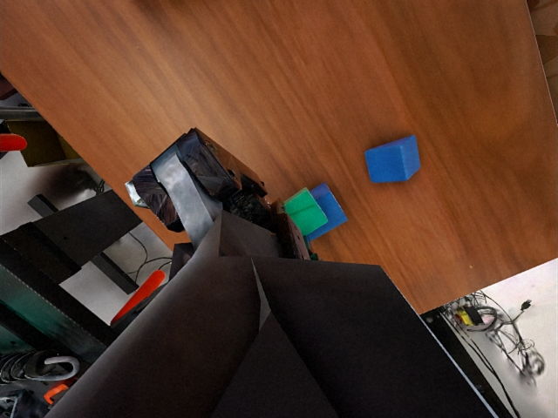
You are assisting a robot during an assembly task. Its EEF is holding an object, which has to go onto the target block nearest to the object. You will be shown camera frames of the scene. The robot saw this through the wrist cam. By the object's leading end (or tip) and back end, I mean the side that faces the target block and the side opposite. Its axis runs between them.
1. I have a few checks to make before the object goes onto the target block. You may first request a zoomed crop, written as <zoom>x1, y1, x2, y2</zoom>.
<zoom>190, 130, 380, 320</zoom>
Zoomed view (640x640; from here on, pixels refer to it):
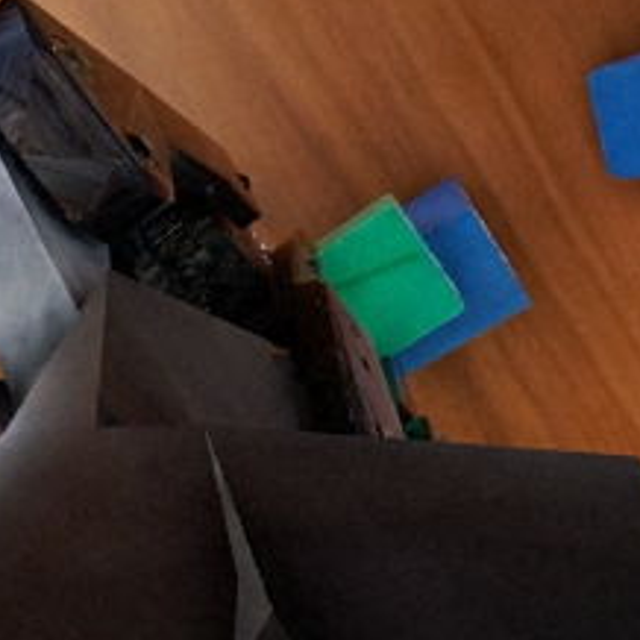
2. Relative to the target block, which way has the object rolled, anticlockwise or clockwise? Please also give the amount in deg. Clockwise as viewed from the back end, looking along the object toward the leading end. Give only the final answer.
1 degree anticlockwise
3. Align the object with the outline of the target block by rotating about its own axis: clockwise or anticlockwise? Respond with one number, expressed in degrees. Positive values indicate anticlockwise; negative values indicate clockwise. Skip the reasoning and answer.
-1
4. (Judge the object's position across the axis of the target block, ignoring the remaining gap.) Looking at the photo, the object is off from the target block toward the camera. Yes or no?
Yes
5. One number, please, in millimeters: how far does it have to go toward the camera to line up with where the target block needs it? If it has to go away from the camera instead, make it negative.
-5.0 mm
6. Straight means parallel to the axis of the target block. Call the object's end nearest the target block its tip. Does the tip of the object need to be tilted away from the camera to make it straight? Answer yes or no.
no
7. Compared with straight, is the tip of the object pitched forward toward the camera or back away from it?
The tip is pitched back away from the camera.
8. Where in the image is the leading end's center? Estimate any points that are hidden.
(315, 313)
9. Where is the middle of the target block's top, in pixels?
(392, 321)
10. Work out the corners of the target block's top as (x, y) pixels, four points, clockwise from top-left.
(255, 337), (471, 205), (534, 305), (323, 424)
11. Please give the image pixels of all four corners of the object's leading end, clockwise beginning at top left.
(178, 336), (389, 190), (457, 289), (248, 424)
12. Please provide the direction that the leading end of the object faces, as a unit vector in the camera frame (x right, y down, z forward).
[0.05, -0.27, 0.96]
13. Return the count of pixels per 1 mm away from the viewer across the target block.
3.8
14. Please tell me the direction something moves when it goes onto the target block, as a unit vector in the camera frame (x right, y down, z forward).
[0.05, -0.37, 0.93]
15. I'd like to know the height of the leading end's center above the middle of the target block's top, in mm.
4.2
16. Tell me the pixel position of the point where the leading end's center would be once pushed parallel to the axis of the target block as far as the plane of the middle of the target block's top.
(316, 305)
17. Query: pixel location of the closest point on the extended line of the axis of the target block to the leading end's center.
(393, 329)
